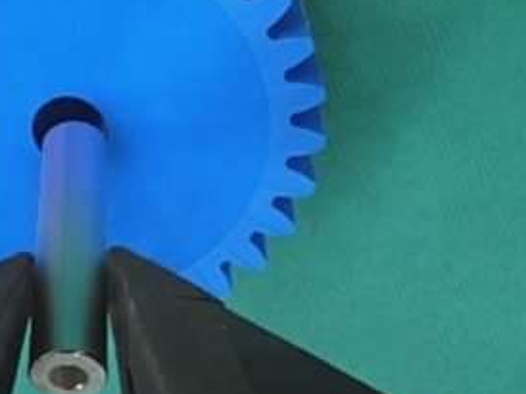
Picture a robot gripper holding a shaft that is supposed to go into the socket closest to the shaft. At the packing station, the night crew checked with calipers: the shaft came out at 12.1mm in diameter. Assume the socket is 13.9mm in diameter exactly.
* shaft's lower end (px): [74, 144]
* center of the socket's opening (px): [69, 131]
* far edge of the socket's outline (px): [61, 161]
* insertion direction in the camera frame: [0.14, -0.42, 0.90]
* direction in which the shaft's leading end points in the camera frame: [0.05, -0.62, 0.78]
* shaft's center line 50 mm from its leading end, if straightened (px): [36, 297]
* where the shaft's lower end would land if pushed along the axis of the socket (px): [77, 133]
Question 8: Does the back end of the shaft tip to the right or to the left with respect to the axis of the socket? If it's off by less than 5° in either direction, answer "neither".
right
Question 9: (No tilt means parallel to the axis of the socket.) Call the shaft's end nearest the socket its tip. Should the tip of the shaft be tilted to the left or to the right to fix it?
The tip should be tilted to the right.
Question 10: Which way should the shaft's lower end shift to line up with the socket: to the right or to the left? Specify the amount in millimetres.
left, 1.7 mm
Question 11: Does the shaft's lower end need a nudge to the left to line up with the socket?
yes
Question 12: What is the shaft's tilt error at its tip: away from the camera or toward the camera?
The tip is off by 13° toward the camera.
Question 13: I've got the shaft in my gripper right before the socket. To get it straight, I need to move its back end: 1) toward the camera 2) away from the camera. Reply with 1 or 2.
1
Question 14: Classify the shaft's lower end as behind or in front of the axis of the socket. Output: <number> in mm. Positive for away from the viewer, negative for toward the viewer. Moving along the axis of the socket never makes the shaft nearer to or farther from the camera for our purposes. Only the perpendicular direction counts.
0.0
